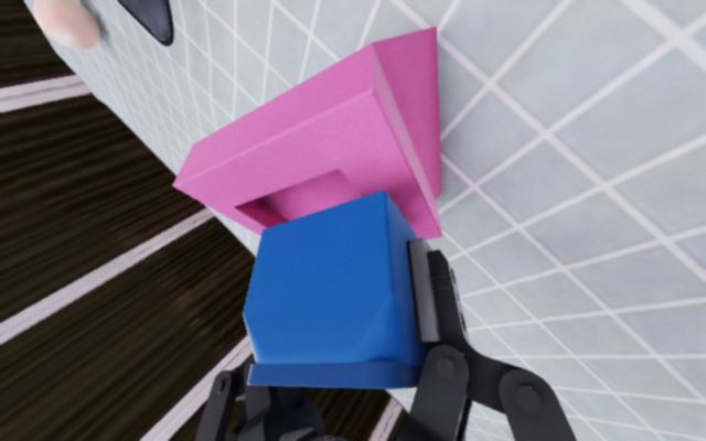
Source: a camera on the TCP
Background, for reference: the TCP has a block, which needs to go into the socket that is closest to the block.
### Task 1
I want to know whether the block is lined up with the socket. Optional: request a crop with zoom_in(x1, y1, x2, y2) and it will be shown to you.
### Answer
zoom_in(190, 30, 570, 410)
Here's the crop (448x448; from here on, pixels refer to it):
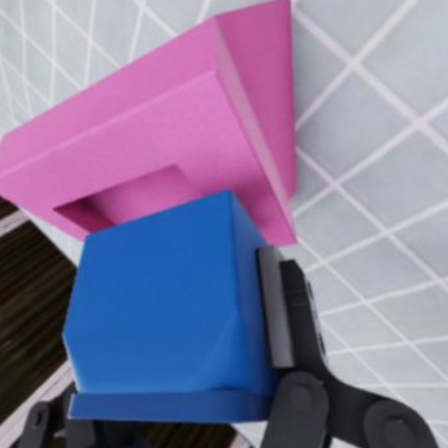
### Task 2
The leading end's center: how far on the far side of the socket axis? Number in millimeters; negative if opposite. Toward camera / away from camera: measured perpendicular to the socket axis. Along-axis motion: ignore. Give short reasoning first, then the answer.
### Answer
Leading end at (190, 250), socket at (152, 225)
Gap along the axis ≈ 18.5 mm
Pushed straight in, it lands at (191, 214)
Its miss has a component of 13.7 px closer to the camera
Scale that way ≈ 1.12 px/mm
Offset = 13.7 / 1.12 = 12.2 mm
Answer: -12.2
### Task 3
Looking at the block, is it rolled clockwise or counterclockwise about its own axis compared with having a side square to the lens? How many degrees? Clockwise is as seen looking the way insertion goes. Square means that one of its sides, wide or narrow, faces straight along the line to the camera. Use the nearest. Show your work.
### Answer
Across its leading end, its midline runs from (133, 264) to (261, 233)
Square to the camera, that would run from (118, 249) to (262, 251)
So it's rolled about 29° counterclockwise
Answer: 29 degrees counterclockwise
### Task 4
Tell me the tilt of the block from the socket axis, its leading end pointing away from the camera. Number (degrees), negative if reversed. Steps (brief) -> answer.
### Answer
If it were straight, the block would be seen about 63° from end-on
It's seen about 63° from end-on
Its tail end leans 63 - 63 = 0°
Answer: 0
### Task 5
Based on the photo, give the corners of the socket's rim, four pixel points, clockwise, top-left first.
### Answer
(51, 208), (175, 163), (238, 240), (138, 262)
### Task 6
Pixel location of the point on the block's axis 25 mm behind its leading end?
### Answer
(190, 308)
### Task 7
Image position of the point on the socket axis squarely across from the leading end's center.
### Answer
(148, 260)
